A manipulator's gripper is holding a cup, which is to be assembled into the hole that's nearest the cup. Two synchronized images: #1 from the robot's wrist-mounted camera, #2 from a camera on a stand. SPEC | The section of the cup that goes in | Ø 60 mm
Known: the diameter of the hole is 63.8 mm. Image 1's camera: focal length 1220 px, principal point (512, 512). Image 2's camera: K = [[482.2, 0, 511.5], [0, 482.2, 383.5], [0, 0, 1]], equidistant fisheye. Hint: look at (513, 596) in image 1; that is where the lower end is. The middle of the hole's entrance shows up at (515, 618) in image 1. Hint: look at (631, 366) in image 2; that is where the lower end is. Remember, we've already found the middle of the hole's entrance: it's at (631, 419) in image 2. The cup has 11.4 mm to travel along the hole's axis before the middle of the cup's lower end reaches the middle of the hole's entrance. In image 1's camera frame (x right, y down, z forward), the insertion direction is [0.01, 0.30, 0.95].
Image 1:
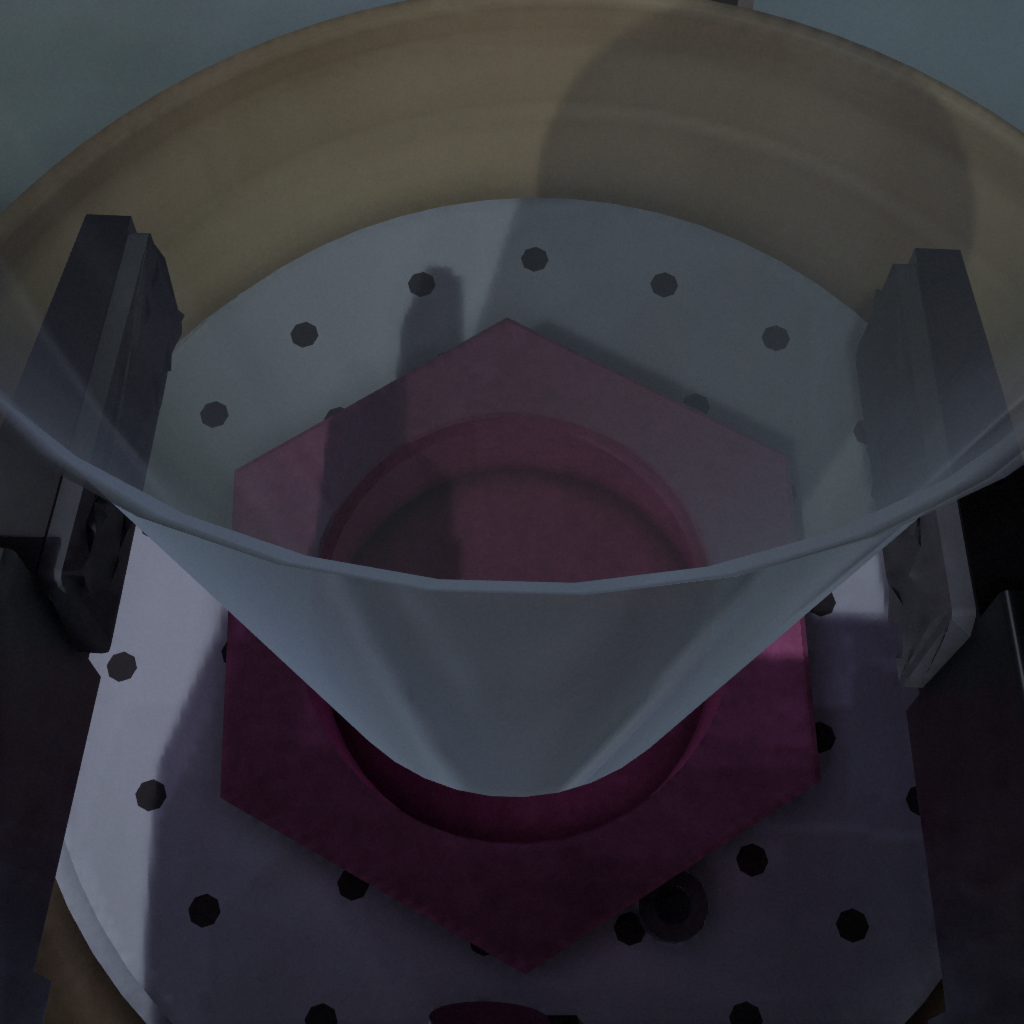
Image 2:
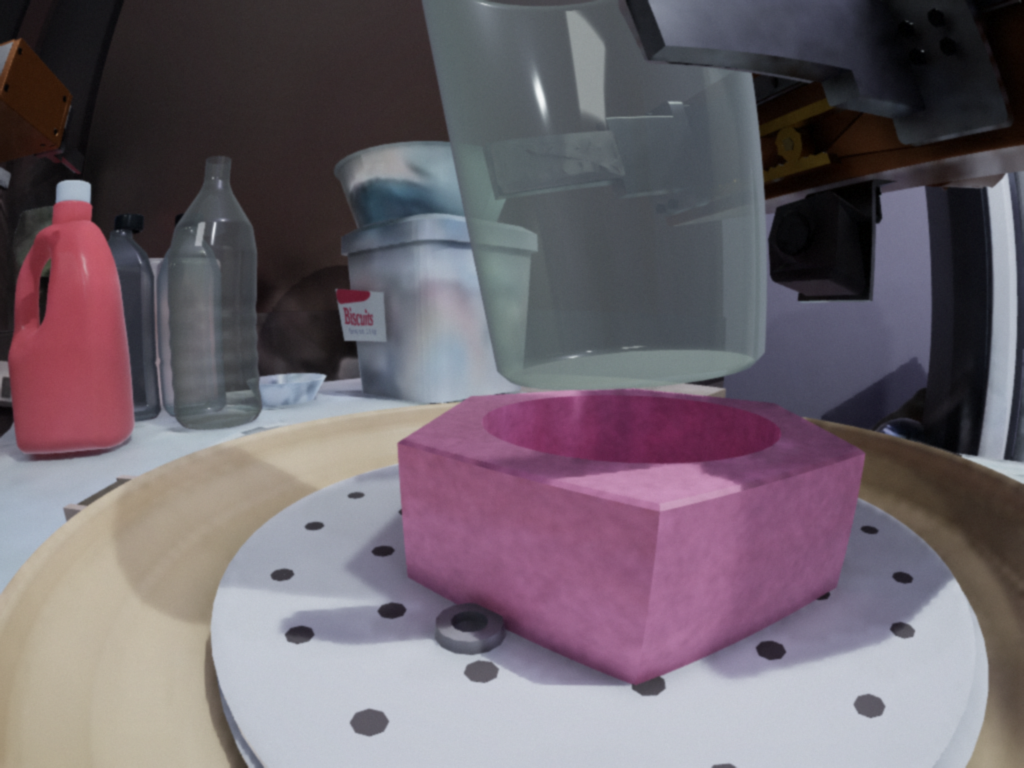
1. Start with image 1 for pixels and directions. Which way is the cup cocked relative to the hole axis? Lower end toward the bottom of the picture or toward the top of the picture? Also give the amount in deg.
6° down
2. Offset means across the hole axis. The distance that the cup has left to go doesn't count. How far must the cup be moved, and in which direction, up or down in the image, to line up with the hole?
0.6 mm down
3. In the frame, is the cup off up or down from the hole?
up
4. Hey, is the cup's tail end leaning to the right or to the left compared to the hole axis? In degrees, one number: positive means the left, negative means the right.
-1
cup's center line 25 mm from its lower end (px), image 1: (514, 526)
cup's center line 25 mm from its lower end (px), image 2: (620, 246)
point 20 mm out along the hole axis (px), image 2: (634, 325)
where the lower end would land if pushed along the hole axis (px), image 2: (629, 419)
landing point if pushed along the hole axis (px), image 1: (514, 614)
